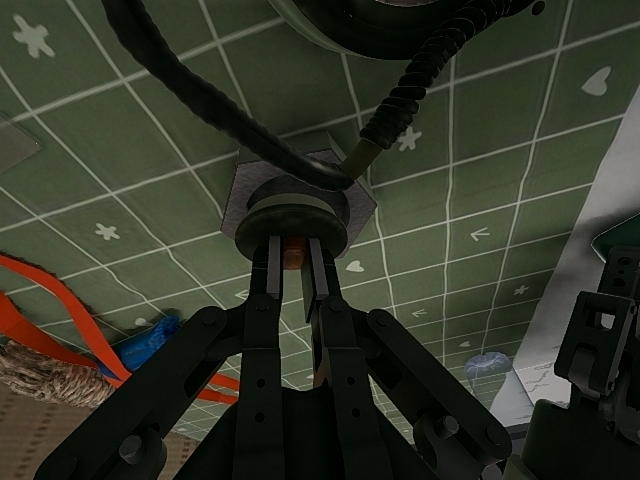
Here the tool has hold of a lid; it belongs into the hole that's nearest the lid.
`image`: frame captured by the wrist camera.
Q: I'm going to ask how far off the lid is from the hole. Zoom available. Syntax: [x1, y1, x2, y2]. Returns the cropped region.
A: [170, 70, 420, 320]
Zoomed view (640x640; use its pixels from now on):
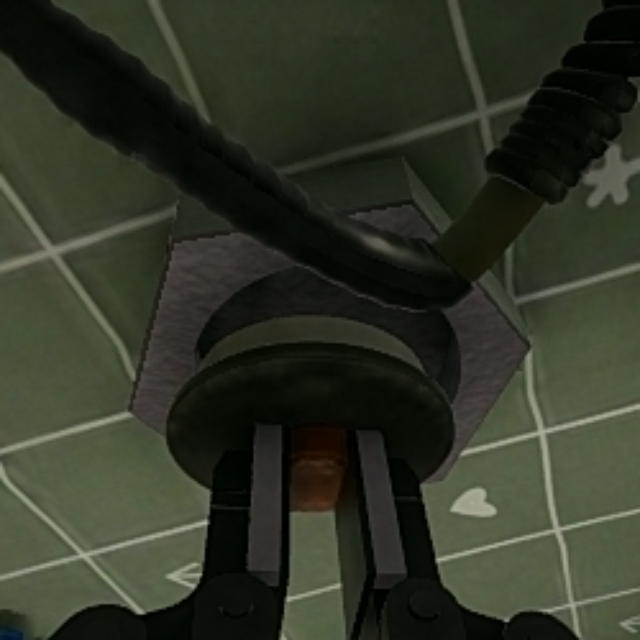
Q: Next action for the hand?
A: Swing the lid's rear end 13° toward the viewer, pivoting on its leading end. Shift the lid 3.7 mm to the right and 3.0 mm away from the viewer. Then push it straight in.
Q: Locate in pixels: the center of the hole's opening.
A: [329, 381]
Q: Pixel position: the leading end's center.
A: [312, 391]
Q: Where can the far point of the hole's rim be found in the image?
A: [333, 473]
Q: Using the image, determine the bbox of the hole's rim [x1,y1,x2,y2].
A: [191, 263, 461, 473]
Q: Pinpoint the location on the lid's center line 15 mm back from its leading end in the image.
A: [313, 450]
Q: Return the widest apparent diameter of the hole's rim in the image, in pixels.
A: 271 px
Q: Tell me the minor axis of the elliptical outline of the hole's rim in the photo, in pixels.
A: 208 px
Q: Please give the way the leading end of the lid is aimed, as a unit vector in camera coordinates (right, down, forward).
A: [-0.06, -0.84, 0.55]
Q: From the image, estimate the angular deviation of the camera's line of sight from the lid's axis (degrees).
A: 53°
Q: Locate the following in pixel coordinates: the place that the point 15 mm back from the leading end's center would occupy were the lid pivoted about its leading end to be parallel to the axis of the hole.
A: [314, 440]
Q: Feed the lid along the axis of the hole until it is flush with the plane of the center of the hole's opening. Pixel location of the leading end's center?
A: [311, 371]
